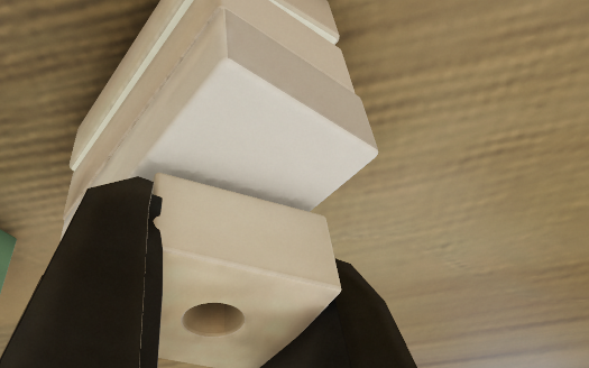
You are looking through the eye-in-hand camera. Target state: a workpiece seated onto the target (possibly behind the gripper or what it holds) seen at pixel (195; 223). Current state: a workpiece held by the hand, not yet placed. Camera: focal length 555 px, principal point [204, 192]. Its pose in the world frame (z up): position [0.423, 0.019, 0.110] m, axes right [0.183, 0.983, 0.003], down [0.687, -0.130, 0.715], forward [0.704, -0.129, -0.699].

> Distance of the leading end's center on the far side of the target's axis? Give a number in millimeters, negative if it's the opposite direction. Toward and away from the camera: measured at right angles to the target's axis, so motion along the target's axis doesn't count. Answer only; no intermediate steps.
4

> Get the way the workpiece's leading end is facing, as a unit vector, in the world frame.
[0.00, -0.01, -1.00]

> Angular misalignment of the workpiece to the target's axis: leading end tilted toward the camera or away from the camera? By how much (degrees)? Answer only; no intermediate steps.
0°

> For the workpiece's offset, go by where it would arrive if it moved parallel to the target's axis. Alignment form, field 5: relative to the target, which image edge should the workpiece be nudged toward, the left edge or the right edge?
Left edge

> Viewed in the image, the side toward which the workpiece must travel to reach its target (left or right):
Left

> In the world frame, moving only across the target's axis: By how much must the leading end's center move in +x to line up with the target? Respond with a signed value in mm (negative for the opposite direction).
-4

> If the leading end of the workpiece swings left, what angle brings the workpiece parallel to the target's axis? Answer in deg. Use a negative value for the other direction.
0

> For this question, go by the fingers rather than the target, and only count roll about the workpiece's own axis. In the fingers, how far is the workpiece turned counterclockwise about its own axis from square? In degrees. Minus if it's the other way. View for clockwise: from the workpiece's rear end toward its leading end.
7

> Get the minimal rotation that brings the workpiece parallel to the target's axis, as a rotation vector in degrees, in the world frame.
[0, 0, 0]

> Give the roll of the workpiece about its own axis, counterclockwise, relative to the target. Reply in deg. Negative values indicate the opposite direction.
14

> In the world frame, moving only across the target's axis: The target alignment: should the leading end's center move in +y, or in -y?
-y

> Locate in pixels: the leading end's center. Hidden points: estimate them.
[212, 246]

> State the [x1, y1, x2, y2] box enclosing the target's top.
[46, 57, 384, 323]

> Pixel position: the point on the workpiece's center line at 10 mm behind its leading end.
[213, 293]

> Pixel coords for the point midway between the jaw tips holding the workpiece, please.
[214, 261]

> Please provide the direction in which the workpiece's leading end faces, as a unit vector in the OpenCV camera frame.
[-0.01, -0.71, 0.70]

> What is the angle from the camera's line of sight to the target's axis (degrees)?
49

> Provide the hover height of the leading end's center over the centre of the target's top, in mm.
2

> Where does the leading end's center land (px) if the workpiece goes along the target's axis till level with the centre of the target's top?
[211, 237]
